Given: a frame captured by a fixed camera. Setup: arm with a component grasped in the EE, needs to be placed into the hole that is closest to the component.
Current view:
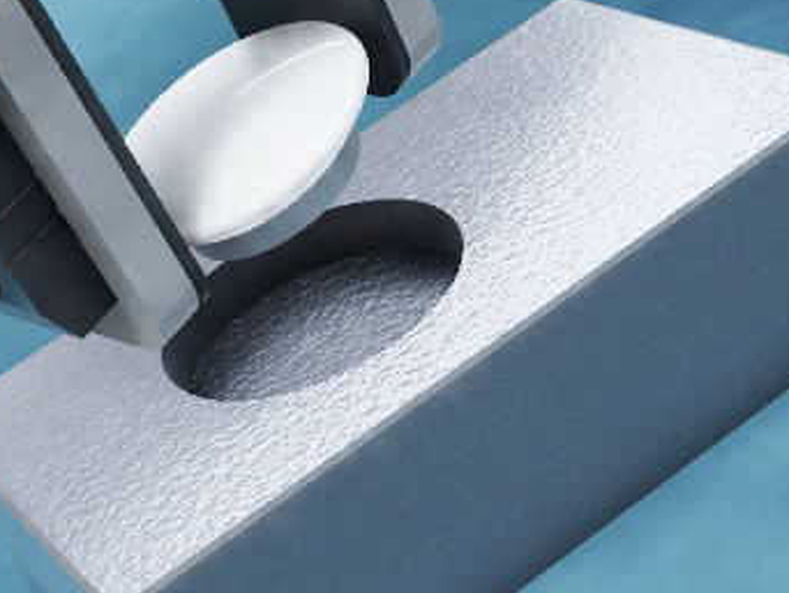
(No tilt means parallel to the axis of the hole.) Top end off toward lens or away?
toward
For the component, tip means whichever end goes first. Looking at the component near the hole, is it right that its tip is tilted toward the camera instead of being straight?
No
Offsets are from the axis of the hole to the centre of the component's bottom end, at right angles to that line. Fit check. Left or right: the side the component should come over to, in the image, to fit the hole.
Left
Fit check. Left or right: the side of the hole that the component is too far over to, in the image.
Right
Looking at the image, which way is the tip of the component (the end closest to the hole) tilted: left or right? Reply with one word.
right
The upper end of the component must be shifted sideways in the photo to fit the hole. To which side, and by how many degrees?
Right, 10°
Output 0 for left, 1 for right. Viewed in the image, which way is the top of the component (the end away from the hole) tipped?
0
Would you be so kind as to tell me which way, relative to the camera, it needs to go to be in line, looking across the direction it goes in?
Away from the camera
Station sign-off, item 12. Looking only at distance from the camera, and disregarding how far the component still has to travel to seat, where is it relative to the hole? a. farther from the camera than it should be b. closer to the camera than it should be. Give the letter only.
b
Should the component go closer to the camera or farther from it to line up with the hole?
Farther
